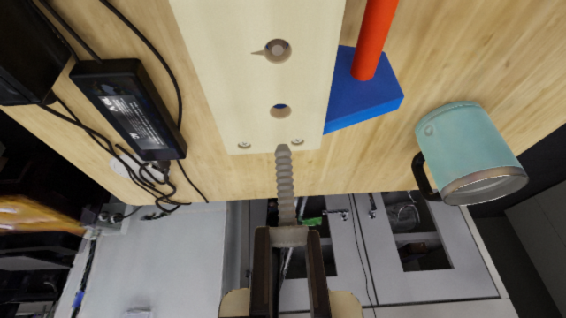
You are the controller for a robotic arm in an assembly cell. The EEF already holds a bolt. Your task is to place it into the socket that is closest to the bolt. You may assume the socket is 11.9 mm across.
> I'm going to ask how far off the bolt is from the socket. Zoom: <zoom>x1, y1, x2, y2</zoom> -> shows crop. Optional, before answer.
<zoom>180, 40, 360, 220</zoom>
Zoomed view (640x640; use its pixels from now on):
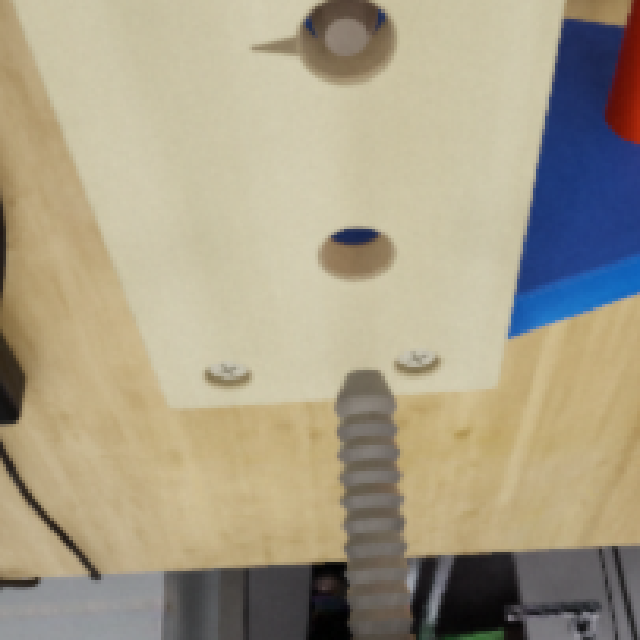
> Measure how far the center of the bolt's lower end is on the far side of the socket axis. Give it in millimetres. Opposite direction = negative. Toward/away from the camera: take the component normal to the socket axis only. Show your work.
Leading end at [363, 375], socket at [357, 255]
Gap along the axis ≈ 27.9 mm
Pushed straight in, it lands at [353, 237]
Its miss has a component of 18.8 px closer to the camera
Scale that way ≈ 4.21 px/mm
Offset = 18.8 / 4.21 = 4.5 mm
=> -4.5
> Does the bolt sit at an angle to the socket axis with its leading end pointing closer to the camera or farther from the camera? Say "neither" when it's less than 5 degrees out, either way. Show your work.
If it were straight, the bolt would be seen about 55° from end-on
It's seen about 72° from end-on
Its rear end leans 72 - 55 = 17° farther from the camera, so its leading end points closer to the camera
=> Closer
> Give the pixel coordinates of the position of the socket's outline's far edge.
[358, 280]
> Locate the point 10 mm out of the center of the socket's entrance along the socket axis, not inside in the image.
[360, 301]
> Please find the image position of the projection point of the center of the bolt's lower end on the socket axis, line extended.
[367, 392]
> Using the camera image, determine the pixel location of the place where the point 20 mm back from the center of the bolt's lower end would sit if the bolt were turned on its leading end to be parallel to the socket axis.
[372, 495]
